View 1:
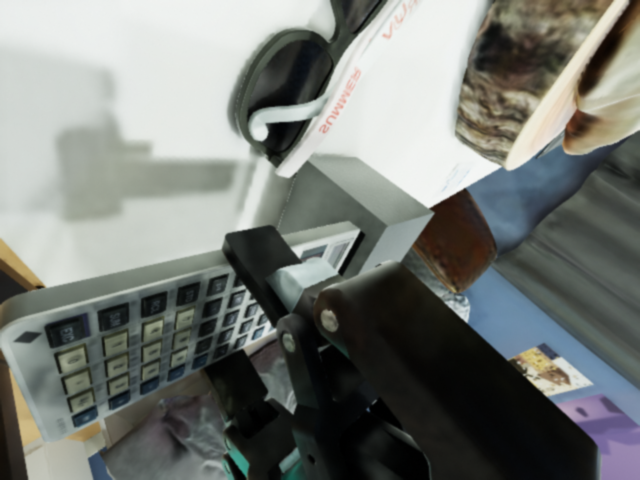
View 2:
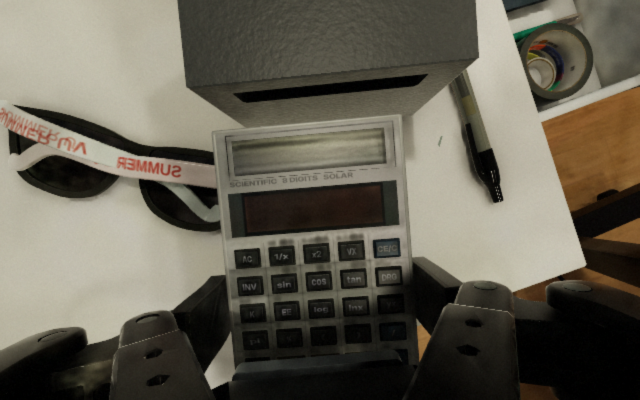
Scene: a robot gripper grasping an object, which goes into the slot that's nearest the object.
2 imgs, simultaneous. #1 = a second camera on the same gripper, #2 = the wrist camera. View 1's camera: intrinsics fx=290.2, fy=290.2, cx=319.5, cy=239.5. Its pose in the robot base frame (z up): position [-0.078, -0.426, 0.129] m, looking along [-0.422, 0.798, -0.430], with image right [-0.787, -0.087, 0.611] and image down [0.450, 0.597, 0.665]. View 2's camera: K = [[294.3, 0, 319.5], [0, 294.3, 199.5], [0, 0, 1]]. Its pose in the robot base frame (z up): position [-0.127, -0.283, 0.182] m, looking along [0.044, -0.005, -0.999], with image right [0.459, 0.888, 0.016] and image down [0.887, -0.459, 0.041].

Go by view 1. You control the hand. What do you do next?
Shift the object 1.6 mm toward the bottom of the picture and 10.6 mm to the far side. Then slide it straight in.
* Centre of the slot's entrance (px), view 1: (335, 270)
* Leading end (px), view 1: (330, 269)
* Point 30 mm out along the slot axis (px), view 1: (302, 283)
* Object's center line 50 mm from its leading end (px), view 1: (262, 296)
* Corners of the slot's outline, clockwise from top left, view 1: (350, 221), (365, 234), (322, 311), (311, 298)
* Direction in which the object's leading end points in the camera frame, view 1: [0.69, -0.19, 0.70]
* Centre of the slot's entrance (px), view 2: (329, 89)
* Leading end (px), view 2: (306, 124)
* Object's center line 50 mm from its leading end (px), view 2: (317, 254)
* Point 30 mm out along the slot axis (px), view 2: (335, 166)
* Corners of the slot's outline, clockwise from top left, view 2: (232, 93), (428, 73), (418, 86), (243, 103)
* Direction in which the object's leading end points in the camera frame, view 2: [-0.08, -1.00, -0.04]
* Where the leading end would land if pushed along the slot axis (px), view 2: (303, 88)
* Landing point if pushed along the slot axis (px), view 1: (345, 264)

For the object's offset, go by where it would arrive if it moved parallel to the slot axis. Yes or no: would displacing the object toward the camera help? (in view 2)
No

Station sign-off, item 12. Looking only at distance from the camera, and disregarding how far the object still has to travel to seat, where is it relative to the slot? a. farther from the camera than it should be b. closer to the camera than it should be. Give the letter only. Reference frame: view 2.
b

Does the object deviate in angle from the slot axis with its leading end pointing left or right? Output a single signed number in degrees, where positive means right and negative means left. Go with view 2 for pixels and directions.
0
